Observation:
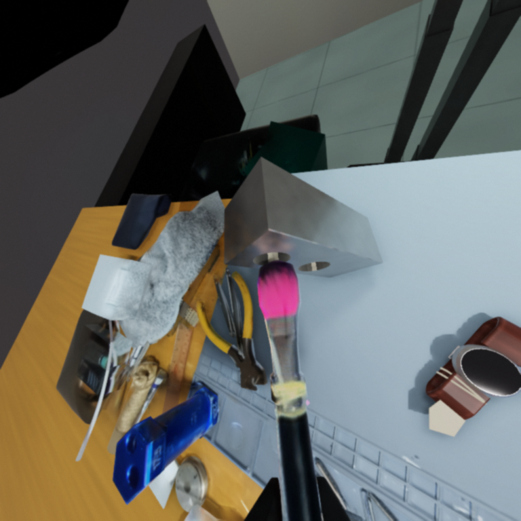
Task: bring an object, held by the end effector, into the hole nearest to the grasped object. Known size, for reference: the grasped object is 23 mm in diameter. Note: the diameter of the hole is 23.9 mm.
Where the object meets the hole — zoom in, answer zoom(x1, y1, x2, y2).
zoom(120, 190, 390, 460)
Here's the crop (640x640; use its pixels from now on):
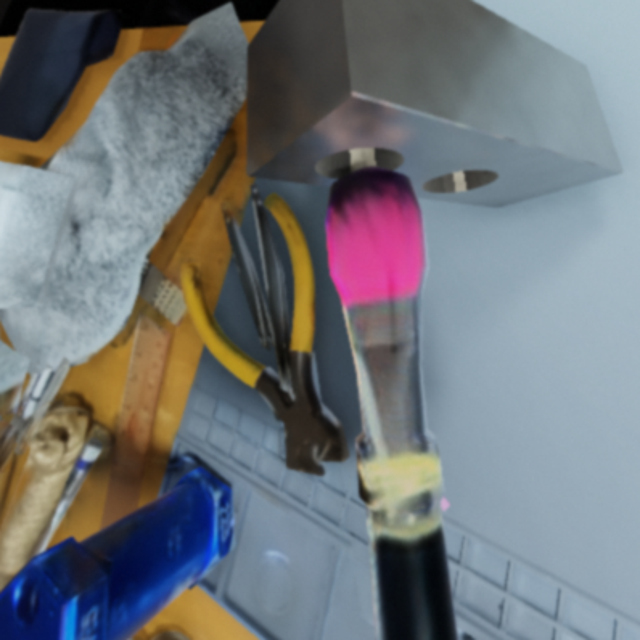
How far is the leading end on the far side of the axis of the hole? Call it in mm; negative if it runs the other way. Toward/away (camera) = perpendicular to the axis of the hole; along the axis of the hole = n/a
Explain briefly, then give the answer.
Leading end at (368, 172), hole at (359, 165)
Gap along the axis ≈ 4.4 mm
Pushed straight in, it lands at (366, 155)
Its miss has a component of 9.1 px closer to the camera
Scale that way ≈ 1.34 px/mm
Offset = 9.1 / 1.34 = 6.8 mm
=> -6.8
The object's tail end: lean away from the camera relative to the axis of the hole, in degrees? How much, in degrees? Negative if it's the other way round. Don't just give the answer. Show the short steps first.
If it were straight, the object would be seen about 71° from end-on
It's seen about 69° from end-on
Its tail end leans 71 - 69 = 2° closer to the camera, so its leading end points farther from the camera
=> -2
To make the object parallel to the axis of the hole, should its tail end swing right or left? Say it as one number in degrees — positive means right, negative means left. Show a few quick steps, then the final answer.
Leading end at (368, 172)
50 mm back along its center line: (392, 402)
If it were straight, that would be at (394, 400)
The difference has a component of 2.3 px left
At about 4.94 px/mm, that's 2.3 / 4.94 = 0.5 mm
Its tail end leans asin(0.5 / 50) = 1° that way, so its leading end points right
=> +1
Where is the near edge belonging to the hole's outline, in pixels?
(357, 148)
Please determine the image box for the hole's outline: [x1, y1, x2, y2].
[315, 147, 403, 179]
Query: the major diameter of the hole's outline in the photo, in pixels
89
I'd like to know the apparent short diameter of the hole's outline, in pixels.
30
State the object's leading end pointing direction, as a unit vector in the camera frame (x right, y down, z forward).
[-0.06, -0.92, 0.38]
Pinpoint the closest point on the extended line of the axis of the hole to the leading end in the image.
(361, 181)
